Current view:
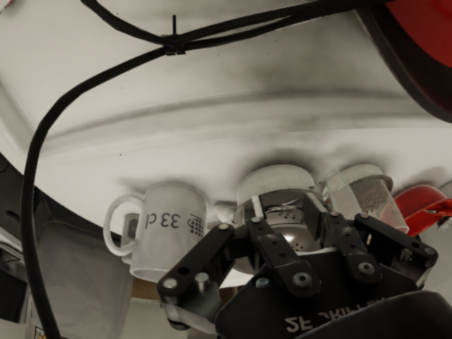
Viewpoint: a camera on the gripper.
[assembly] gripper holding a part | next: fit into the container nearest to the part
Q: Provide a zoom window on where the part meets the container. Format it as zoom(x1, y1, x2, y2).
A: zoom(160, 90, 370, 300)
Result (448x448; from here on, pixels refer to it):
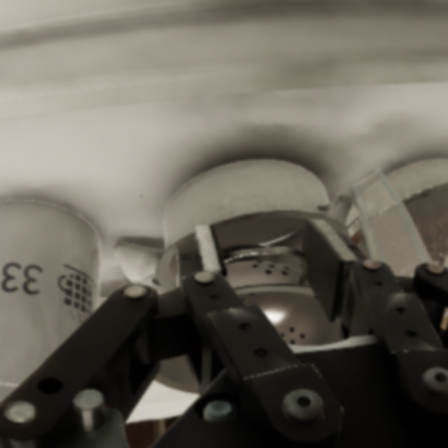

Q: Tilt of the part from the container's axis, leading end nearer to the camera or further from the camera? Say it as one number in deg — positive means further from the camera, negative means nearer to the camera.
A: +11

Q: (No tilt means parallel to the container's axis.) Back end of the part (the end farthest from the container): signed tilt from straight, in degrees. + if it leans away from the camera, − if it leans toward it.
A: -11°

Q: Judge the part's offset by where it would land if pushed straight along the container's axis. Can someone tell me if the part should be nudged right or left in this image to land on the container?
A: It should be nudged right.

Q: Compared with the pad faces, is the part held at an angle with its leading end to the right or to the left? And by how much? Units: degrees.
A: 0 degrees

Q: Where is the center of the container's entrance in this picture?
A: (255, 267)

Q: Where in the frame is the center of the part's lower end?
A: (237, 281)

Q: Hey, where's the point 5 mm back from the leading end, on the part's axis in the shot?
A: (238, 289)

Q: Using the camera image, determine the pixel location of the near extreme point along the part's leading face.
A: (230, 245)

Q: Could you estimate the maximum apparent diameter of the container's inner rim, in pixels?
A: 178 px

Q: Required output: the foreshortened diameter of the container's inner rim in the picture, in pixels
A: 80 px

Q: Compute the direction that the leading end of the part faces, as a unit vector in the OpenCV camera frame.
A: [0.02, -0.63, 0.78]

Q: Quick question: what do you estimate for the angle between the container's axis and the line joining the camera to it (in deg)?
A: 64 degrees

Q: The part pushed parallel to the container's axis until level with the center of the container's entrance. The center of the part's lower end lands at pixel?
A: (235, 271)
